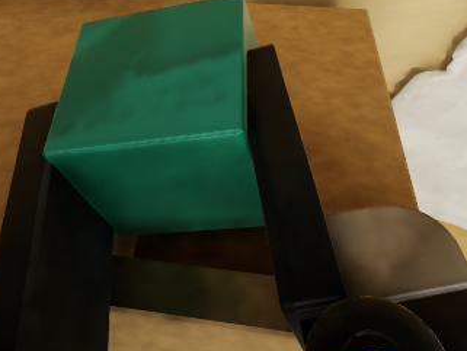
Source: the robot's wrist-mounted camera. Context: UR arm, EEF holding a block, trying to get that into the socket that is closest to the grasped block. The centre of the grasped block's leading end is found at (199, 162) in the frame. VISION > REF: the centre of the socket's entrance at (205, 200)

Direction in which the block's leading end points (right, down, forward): [0.30, 0.66, 0.69]
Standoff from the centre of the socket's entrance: 7.2 mm
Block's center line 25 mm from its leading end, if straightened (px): (197, 49)
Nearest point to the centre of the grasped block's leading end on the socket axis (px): (204, 173)
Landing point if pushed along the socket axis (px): (200, 188)
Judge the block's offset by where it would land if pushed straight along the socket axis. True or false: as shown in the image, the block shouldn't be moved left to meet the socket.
True
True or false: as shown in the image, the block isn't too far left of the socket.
False
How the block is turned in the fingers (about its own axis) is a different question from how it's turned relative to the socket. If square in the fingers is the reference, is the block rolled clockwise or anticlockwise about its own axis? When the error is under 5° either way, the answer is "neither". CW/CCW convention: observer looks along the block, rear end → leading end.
Clockwise
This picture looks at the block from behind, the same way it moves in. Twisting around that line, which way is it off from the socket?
Counterclockwise.
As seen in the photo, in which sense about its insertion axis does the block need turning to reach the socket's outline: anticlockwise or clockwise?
clockwise
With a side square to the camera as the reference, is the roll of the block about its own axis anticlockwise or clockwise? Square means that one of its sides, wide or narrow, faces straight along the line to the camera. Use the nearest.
Clockwise
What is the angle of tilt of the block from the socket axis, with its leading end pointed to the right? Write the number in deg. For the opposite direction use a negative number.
16
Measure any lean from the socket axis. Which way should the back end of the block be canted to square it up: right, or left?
It should be canted right.
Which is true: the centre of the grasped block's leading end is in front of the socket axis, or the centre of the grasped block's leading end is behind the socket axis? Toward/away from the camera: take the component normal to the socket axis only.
Behind
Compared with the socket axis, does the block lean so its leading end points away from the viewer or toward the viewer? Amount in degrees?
Away, 13°
